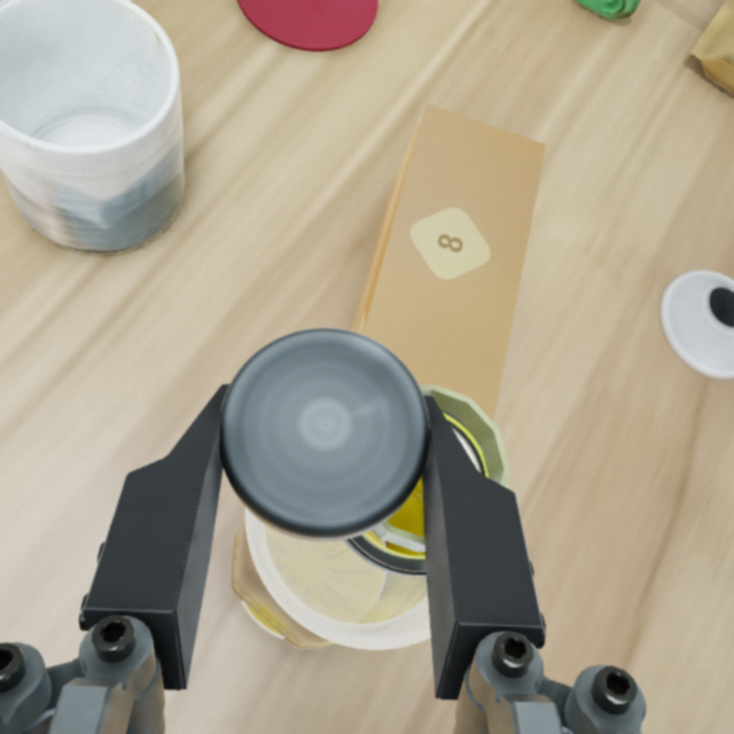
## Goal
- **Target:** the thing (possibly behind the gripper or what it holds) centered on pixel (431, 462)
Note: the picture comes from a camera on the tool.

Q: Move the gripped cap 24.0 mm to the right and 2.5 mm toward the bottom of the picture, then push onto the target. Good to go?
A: No. Swing the gripped cap's tail end 8 deg to the right and 3 deg toward the top of the picture, pivoting on its leading end. Then make that move, and push it straight on.
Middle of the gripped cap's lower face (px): (324, 438)
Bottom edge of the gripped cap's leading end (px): (322, 542)
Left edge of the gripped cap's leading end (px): (221, 436)
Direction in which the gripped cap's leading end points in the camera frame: [-0.06, 0.29, 0.96]
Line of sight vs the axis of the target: 21 deg
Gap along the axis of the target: 6.0 mm
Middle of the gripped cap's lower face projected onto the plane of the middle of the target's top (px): (320, 445)
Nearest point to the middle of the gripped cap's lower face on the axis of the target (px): (439, 455)
